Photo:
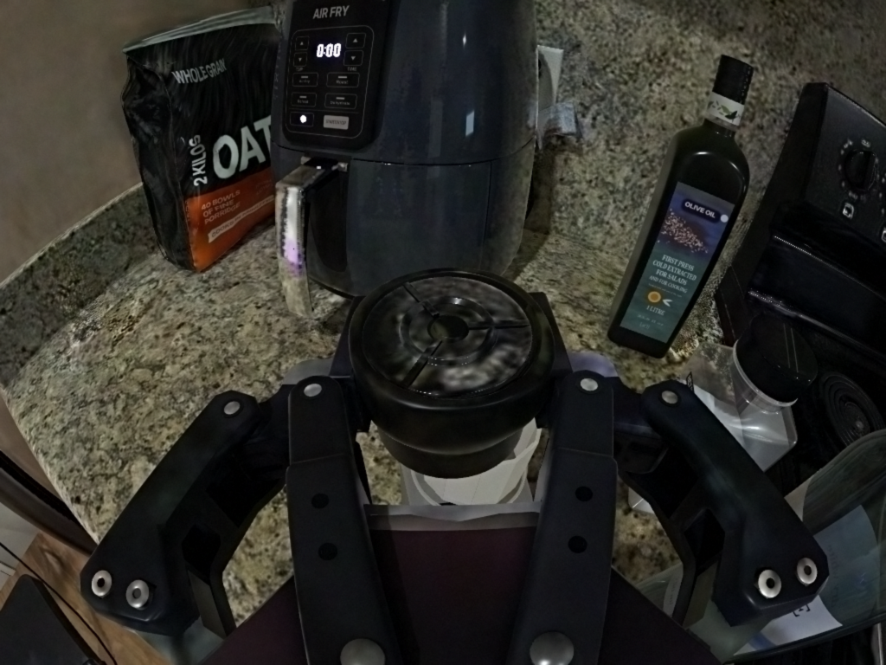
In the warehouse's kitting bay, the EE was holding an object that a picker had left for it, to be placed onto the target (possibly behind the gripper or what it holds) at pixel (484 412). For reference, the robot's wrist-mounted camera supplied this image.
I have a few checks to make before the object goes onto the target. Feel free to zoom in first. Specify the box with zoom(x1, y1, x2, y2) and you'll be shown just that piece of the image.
zoom(290, 260, 580, 550)
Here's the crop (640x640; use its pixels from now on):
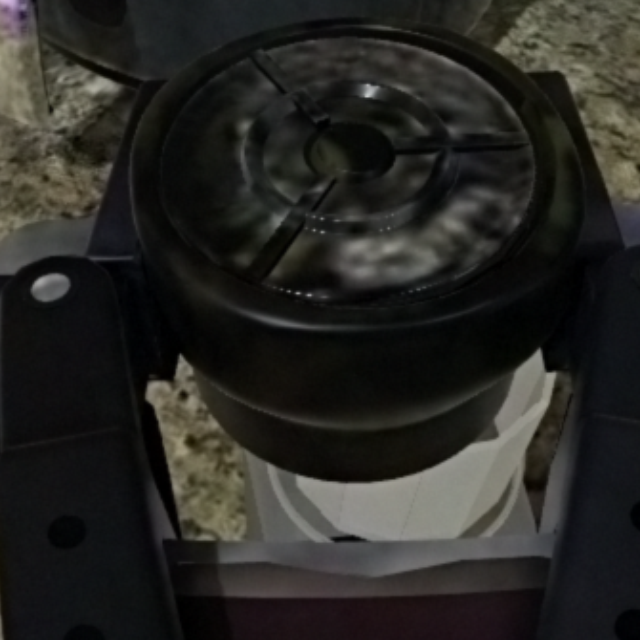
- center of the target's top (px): (429, 337)
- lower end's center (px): (353, 340)
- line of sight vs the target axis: 35 degrees
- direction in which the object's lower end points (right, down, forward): [0.02, 0.71, 0.70]
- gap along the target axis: 4.5 mm
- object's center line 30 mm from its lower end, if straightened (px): (371, 198)
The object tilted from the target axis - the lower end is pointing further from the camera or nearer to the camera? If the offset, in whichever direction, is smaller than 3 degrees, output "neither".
neither
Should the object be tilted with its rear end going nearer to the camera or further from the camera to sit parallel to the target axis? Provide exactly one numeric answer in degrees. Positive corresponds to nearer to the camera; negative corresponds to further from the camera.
-1
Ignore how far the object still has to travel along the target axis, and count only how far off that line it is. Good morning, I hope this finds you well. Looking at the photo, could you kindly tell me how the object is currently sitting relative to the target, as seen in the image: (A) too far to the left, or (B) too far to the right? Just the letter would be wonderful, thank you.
A
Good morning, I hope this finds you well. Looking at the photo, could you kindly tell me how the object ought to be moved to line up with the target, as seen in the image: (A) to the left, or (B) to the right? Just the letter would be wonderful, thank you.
B
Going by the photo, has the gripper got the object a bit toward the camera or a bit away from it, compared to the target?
A bit toward the camera, 6.3 mm.
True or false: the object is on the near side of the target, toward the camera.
True
